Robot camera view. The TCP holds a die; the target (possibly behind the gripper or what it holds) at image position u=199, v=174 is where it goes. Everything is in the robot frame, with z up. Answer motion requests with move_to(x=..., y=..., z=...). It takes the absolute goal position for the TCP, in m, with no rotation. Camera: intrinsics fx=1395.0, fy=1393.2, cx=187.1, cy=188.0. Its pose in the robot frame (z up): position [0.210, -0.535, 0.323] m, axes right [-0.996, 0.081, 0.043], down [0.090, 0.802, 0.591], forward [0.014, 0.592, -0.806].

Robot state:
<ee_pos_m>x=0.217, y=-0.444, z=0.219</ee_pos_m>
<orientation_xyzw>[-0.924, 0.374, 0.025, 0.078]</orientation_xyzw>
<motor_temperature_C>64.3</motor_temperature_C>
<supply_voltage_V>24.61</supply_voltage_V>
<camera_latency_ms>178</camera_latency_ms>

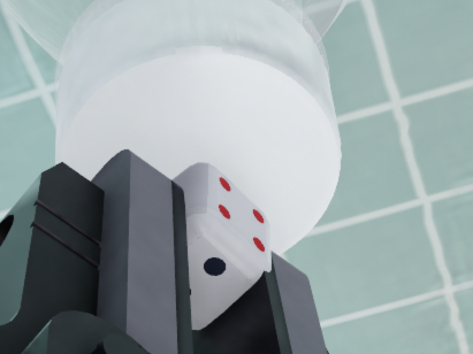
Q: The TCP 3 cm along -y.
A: move_to(x=0.217, y=-0.474, z=0.219)
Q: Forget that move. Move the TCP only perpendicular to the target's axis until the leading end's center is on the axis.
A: move_to(x=0.217, y=-0.446, z=0.219)
